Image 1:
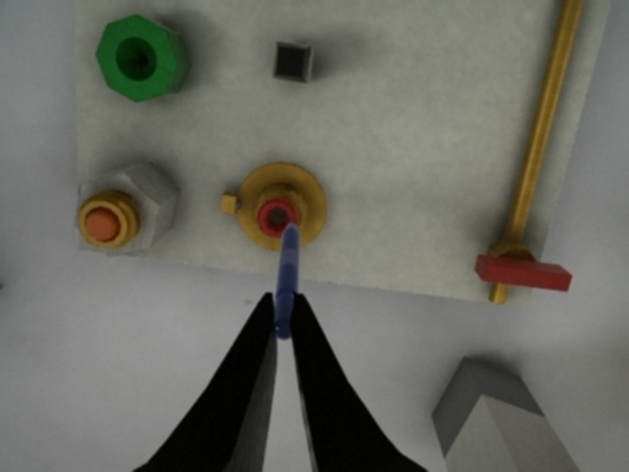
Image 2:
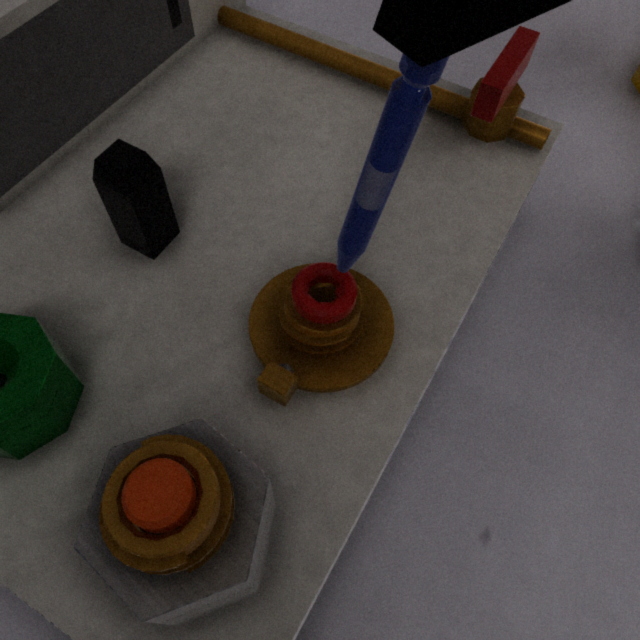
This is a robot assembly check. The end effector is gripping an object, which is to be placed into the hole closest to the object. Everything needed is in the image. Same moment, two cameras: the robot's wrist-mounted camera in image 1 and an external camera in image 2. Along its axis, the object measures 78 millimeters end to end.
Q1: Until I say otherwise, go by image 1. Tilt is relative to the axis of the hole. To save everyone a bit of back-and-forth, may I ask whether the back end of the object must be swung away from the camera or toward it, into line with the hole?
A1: Toward
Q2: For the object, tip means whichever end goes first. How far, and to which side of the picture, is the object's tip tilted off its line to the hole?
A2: 5° to the left
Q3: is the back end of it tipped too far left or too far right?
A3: right
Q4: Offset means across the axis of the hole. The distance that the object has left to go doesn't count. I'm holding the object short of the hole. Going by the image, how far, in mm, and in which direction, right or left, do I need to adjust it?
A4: 7.1 mm, left
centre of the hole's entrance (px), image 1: (276, 219)
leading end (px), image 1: (291, 225)
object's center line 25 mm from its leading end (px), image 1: (289, 252)
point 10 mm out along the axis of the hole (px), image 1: (274, 225)
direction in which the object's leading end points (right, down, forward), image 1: [-0.01, -0.44, 0.90]
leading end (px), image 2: (342, 267)
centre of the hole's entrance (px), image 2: (324, 286)
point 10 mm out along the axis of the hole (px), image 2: (325, 264)
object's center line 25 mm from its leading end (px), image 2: (366, 208)
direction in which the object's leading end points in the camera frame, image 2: [-0.18, 0.48, 0.86]
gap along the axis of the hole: 0.14 cm
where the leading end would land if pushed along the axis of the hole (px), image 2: (342, 270)
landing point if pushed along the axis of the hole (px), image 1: (292, 224)
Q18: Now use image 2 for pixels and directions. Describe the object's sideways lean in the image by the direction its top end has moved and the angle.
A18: Right, 9°
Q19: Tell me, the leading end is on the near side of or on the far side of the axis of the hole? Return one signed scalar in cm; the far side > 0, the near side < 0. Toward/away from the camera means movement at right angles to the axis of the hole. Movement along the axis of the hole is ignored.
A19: +0.56
